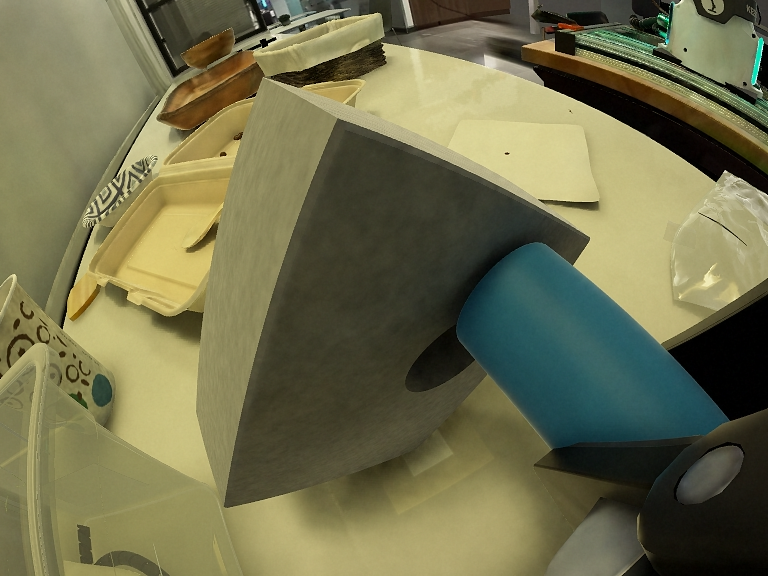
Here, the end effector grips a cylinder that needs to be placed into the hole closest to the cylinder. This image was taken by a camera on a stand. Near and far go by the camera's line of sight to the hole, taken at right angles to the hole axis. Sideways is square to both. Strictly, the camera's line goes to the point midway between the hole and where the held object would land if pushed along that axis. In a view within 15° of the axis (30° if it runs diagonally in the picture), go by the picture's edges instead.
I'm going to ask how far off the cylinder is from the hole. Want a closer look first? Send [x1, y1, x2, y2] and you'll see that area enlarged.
[310, 100, 730, 520]
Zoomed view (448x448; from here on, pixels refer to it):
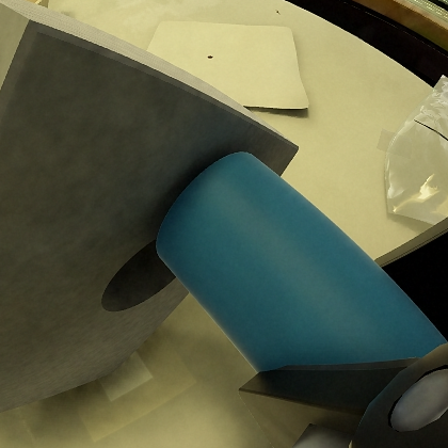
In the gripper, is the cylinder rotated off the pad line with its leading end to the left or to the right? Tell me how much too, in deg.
left, 2°
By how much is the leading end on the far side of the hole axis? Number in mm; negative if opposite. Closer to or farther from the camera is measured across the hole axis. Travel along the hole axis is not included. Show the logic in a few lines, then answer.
Leading end at (209, 209), hole at (154, 271)
Gap along the axis ≈ 2.2 mm
Pushed straight in, it lands at (202, 202)
Its miss has a component of 18.0 px nearer to the camera
Scale that way ≈ 1.65 px/mm
Offset = 18.0 / 1.65 = 10.9 mm
Answer: -10.9
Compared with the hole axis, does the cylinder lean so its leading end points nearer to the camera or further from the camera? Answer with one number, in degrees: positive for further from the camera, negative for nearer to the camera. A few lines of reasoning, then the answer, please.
If it were straight, the cylinder would be seen about 68° from end-on
It's seen about 66° from end-on
Its tail end leans 68 - 66 = 2° nearer to the camera, so its leading end points further from the camera
Answer: 2
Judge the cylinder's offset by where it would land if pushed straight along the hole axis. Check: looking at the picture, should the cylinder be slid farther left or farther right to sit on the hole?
Farther left
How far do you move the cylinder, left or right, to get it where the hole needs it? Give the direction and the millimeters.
18.3 mm left
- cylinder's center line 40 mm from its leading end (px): (347, 352)
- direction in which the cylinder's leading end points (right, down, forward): [-0.48, -0.61, 0.63]
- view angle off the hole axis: 70°
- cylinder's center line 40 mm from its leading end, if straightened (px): (344, 353)
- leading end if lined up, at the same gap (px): (160, 278)
